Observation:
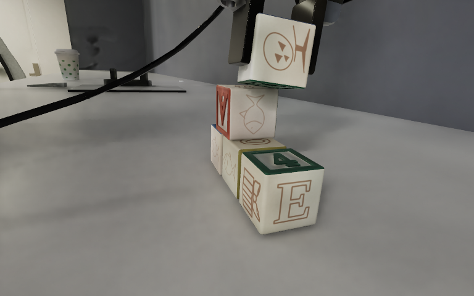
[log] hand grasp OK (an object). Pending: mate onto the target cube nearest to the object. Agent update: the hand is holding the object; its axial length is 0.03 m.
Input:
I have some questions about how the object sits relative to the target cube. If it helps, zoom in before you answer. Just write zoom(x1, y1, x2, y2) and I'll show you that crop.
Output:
zoom(190, 0, 400, 210)
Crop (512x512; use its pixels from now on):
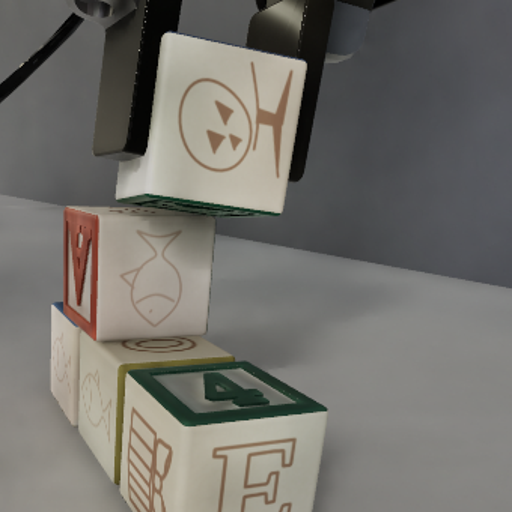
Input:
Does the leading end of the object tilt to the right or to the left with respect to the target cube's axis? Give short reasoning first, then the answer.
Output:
Leading end at (192, 209)
30 mm back along its center line: (213, 65)
If it were straight, that would be at (203, 60)
The difference has a component of 10.3 px to the right
At about 4.79 px/mm, that's 10.3 / 4.79 = 2.2 mm
Its top leans asin(2.2 / 30) = 4° that way, so its leading end points to the left
Final answer: Left
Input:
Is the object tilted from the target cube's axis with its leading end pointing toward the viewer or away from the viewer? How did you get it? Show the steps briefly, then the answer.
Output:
If it were straight, the object would be seen about 87° from end-on
It's seen about 94° from end-on
Its top leans 94 - 87 = 7° away from the viewer, so its leading end points toward the viewer
Final answer: Toward
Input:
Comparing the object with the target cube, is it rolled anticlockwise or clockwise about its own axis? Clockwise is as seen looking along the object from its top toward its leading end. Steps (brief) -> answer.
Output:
Across its leading end, its midline runs from (127, 199) to (253, 218)
Matched to the target cube, that would run from (130, 199) to (248, 218)
So it's rolled about 8° clockwise
Final answer: Clockwise
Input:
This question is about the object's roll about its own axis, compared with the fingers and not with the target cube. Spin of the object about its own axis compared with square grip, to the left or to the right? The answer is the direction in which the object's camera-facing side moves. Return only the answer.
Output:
Left
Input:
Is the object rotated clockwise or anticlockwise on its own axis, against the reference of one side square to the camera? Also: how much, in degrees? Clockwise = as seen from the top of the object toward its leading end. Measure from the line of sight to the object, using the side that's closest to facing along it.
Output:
19° anticlockwise
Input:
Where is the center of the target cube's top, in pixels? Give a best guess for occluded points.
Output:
(166, 349)
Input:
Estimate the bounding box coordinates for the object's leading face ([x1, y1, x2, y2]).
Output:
[113, 196, 284, 218]
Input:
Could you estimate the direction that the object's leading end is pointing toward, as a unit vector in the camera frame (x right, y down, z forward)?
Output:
[-0.12, 0.97, 0.19]
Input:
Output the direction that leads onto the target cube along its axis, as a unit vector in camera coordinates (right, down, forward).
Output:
[-0.04, 0.95, 0.31]
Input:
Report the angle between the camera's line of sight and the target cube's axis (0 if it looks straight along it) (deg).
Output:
73
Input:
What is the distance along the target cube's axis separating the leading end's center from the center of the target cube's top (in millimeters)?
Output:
32.6
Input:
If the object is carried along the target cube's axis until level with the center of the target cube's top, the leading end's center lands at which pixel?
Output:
(181, 348)
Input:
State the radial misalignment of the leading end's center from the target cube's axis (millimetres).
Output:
4.1
